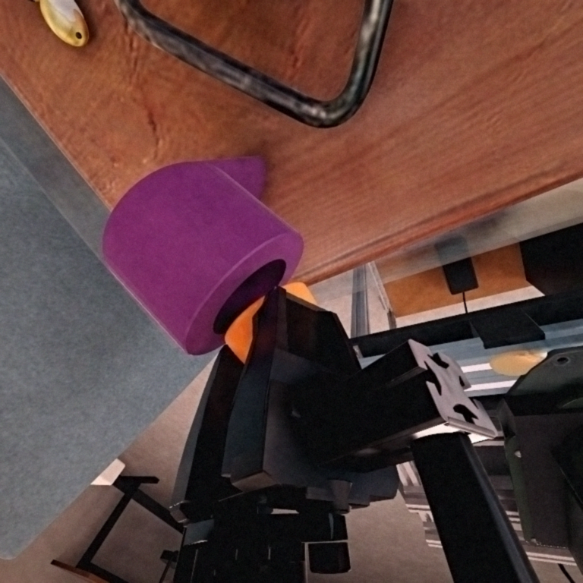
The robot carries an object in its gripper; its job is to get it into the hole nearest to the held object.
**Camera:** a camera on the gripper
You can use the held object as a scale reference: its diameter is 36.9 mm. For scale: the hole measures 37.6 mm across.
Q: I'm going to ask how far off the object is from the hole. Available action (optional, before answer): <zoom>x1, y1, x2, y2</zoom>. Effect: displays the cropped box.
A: <zoom>190, 220, 340, 370</zoom>
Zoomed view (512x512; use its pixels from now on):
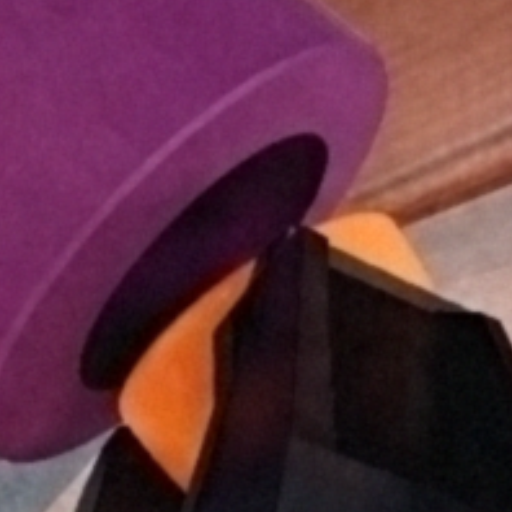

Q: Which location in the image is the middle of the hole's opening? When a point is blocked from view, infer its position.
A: (214, 265)

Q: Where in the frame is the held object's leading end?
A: (256, 309)

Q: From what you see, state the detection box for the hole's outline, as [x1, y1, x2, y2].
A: [79, 133, 327, 390]

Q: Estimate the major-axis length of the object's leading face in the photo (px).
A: 325

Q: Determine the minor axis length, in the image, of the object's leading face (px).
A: 99

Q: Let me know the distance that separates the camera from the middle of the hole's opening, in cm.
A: 9.4 cm

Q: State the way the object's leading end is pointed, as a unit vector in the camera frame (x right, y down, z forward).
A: [-0.59, -0.75, 0.30]

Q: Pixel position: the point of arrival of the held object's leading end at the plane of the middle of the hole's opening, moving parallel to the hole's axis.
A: (216, 272)

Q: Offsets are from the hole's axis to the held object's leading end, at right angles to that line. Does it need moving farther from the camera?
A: No.

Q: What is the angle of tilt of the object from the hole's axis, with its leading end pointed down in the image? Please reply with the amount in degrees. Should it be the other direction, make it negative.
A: -10

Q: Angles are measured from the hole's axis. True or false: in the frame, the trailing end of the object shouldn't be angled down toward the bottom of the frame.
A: True

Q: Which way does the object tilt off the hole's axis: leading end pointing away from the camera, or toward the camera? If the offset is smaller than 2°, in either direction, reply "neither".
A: Away

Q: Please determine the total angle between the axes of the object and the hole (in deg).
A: 11
